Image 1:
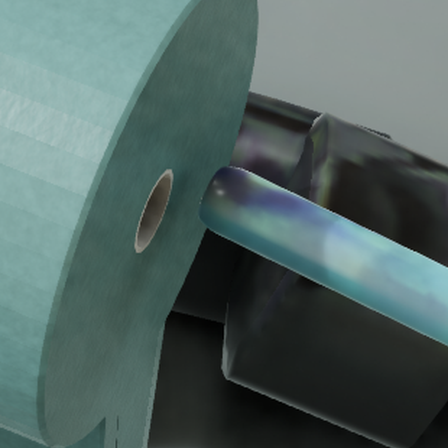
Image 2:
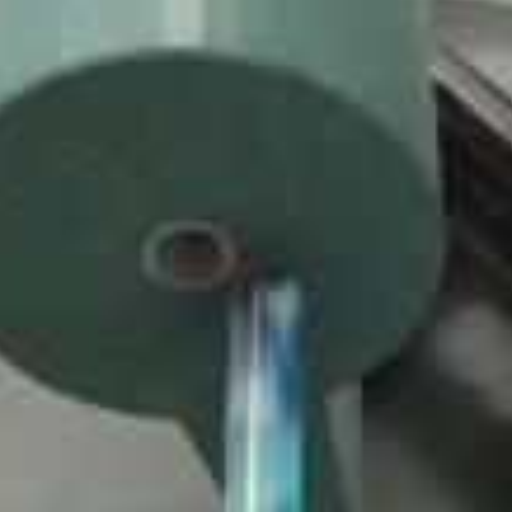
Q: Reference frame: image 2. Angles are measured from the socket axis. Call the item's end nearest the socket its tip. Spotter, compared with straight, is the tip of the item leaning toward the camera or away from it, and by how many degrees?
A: Toward the camera, 5°

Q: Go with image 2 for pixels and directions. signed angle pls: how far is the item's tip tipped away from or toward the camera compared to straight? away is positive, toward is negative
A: -5°

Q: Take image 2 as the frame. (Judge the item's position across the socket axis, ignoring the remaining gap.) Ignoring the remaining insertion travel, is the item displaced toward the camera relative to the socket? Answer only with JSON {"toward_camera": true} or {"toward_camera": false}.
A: {"toward_camera": false}

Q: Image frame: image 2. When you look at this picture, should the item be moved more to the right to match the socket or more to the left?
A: left
